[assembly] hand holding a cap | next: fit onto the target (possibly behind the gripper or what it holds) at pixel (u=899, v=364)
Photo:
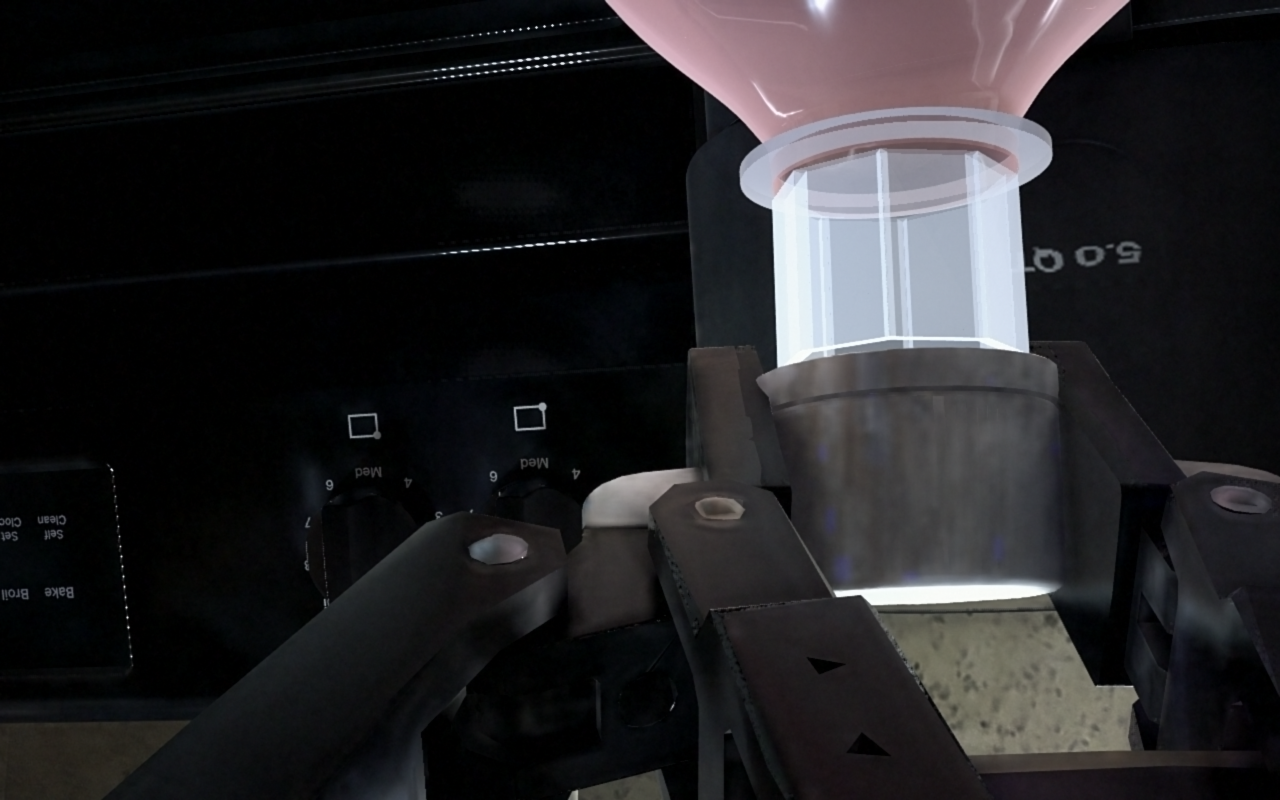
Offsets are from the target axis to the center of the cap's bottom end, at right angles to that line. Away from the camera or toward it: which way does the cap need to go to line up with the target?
away
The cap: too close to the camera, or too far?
Too close
